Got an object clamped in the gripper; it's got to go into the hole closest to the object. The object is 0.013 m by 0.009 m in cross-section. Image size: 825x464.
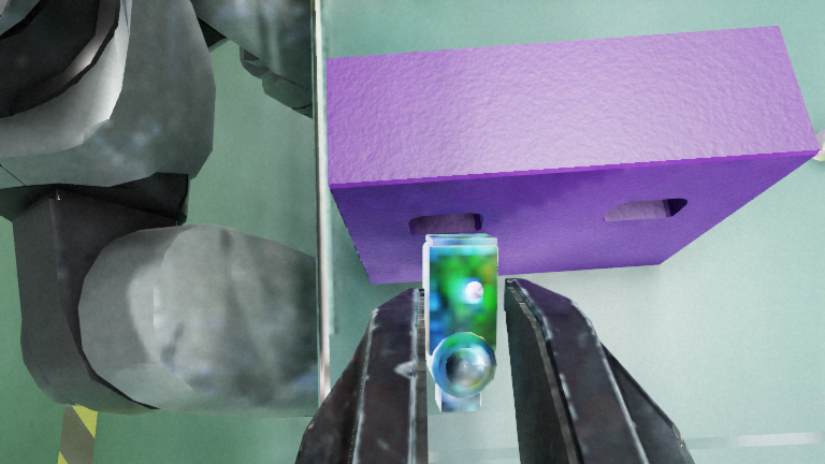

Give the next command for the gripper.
Swing the object's back end 5.5 degrees right and 24.3 degrees toward the camera, pivoting on its leading end. Twist it 8.2 degrees counterclockwise, as seen from its back end. Move the object 2.6 mm left and 4.1 mm away from the camera. Then guide it straight in.

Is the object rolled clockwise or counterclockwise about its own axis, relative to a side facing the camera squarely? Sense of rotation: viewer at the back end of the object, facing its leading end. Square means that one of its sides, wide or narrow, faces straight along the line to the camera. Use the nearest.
Clockwise

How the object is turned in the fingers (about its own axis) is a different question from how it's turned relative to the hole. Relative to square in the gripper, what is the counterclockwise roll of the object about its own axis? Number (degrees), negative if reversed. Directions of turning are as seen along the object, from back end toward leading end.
-8.4

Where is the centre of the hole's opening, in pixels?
(445, 224)

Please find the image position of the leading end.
(460, 236)

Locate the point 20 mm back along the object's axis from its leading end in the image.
(459, 343)

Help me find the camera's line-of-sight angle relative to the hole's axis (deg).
70.4 degrees

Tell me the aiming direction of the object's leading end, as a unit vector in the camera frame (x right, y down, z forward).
[0.00, -1.00, -0.10]

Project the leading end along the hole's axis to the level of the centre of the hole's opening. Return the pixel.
(458, 215)

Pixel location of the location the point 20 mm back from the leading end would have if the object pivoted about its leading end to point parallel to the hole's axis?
(471, 346)
